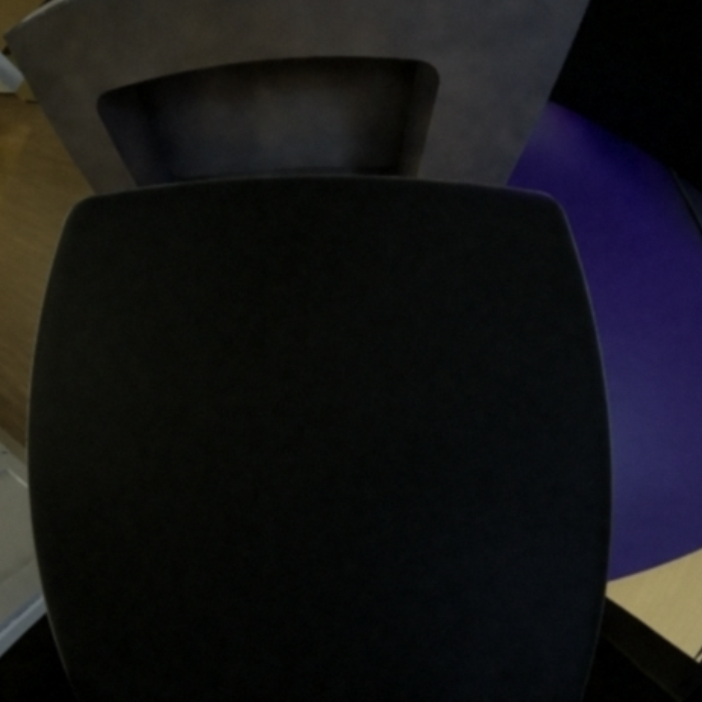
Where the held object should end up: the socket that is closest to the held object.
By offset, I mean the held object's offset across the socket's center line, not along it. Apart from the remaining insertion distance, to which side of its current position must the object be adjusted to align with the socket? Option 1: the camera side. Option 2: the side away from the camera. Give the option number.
2

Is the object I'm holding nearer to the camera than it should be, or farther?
It's nearer than it should be.

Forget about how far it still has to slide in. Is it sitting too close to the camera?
Yes

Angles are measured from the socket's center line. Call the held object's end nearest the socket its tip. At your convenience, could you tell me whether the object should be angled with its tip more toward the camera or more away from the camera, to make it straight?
Away

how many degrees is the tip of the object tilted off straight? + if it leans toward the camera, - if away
+7°

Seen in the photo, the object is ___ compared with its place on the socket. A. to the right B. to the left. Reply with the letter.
A

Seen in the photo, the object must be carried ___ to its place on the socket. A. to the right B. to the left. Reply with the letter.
B

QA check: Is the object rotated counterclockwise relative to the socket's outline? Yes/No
No

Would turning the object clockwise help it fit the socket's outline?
No.

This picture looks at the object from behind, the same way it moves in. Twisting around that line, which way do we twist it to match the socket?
Counterclockwise.
